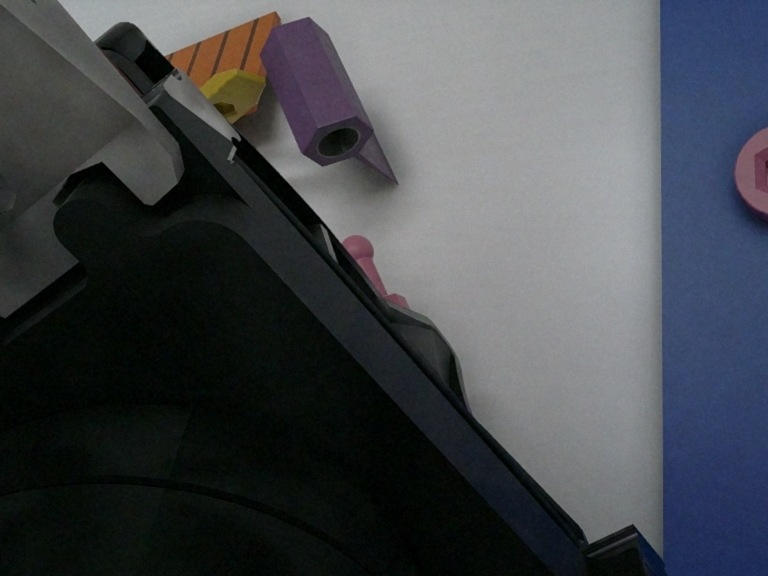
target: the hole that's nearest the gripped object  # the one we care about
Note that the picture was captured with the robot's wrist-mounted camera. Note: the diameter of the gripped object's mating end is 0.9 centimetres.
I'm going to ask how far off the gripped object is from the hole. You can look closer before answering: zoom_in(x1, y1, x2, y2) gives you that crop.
zoom_in(220, 100, 430, 310)
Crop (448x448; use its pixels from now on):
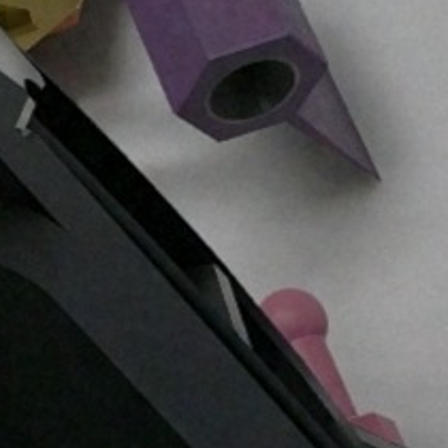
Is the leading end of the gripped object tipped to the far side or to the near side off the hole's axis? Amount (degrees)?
1.0° to the near side
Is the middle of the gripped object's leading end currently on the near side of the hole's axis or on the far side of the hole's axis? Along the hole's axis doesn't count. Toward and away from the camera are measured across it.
far side
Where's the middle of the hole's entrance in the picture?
[252, 90]
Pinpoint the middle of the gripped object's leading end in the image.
[277, 294]
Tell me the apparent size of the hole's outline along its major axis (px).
91
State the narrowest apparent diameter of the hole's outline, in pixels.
51
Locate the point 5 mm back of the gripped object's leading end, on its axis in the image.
[292, 329]
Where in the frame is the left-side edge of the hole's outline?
[210, 109]
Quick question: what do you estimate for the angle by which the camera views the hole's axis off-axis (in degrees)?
56.0
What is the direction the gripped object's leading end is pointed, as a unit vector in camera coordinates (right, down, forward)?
[-0.37, -0.84, 0.39]
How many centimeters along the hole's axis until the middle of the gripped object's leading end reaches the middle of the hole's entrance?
2.44 cm
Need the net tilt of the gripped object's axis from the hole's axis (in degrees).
1.0
